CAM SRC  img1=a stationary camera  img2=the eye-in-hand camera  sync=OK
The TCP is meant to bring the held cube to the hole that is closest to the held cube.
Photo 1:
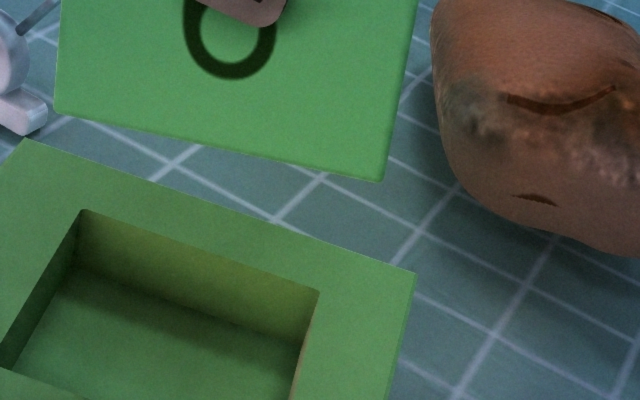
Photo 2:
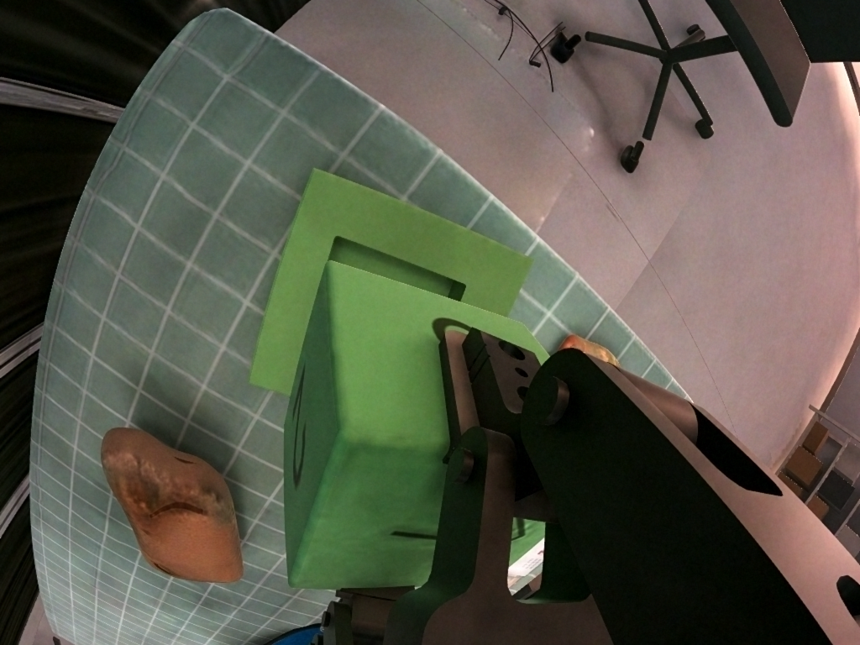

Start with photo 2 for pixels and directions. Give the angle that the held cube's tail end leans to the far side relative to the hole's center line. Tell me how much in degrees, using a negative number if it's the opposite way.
13
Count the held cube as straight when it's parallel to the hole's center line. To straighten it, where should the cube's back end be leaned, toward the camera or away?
It should be leaned toward the camera.
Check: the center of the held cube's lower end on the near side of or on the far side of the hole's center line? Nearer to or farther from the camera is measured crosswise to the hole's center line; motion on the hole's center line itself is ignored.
near side
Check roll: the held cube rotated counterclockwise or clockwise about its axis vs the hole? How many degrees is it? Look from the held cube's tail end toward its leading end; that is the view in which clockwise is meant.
0°
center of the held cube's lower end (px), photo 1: [243, 101]
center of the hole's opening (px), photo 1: [170, 324]
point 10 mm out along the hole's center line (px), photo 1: [177, 297]
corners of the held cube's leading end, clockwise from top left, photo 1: [36, 111], [134, 33], [414, 92], [381, 186]
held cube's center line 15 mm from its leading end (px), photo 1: [252, 39]
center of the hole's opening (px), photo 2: [382, 322]
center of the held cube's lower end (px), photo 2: [399, 375]
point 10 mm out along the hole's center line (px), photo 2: [383, 328]
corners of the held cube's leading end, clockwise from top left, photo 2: [327, 257], [530, 323], [446, 447], [273, 422]
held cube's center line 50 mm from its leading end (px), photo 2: [438, 496]
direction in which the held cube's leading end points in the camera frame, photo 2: [-0.26, -0.53, 0.81]
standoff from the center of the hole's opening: 80.6 mm
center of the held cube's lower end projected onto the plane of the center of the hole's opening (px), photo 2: [379, 305]
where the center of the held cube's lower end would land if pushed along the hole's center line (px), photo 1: [177, 349]
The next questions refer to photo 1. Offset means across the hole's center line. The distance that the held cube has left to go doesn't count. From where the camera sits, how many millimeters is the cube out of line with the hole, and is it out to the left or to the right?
3.7 mm, to the right
